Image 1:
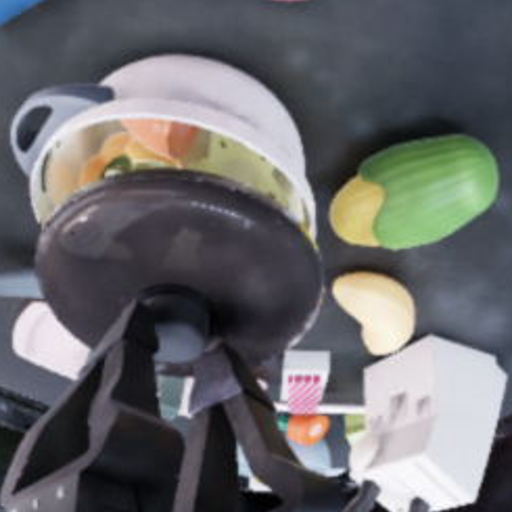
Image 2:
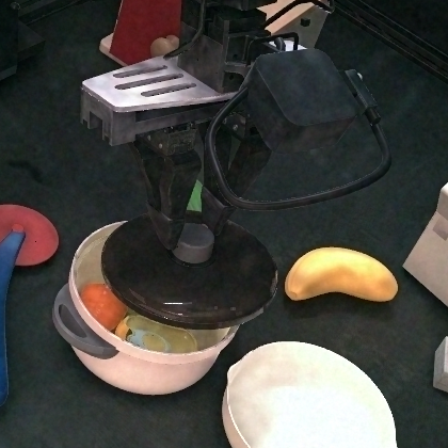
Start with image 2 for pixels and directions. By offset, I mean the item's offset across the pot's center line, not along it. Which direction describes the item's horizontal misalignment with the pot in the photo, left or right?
Right

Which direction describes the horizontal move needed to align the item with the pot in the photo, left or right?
Left

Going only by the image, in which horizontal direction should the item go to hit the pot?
Leftward

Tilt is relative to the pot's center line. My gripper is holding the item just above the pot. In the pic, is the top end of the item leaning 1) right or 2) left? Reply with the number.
2

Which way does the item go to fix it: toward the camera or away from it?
Toward the camera, 5.8 mm.

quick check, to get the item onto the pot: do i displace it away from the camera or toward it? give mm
toward the camera, 5.8 mm

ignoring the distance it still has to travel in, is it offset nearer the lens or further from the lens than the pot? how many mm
further from the lens, 5.8 mm

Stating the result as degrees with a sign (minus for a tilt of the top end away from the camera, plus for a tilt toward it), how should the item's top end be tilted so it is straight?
+5°
